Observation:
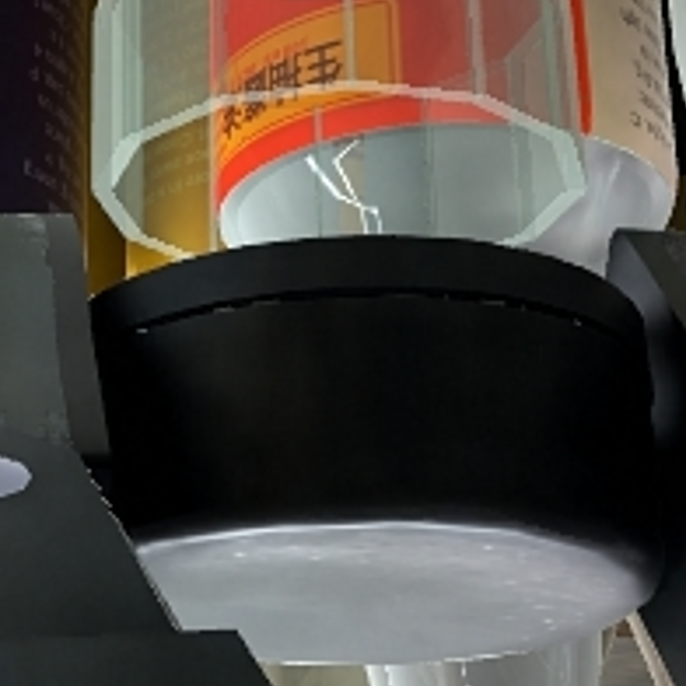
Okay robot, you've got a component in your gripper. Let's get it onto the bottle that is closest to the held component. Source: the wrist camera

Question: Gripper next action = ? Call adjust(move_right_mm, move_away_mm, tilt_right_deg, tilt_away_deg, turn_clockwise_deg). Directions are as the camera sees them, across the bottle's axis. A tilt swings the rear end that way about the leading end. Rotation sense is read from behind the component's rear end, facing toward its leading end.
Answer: adjust(-0.1, 0.1, -1, 0, 0)
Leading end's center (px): [343, 343]
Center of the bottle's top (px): [336, 190]
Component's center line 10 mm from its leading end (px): [351, 482]
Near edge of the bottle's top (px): [331, 80]
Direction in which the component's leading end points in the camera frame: [0.04, -0.90, 0.44]
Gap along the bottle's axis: 11.7 mm
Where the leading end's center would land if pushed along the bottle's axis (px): [337, 189]
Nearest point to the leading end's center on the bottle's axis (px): [342, 344]
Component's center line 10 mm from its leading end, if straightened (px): [349, 483]
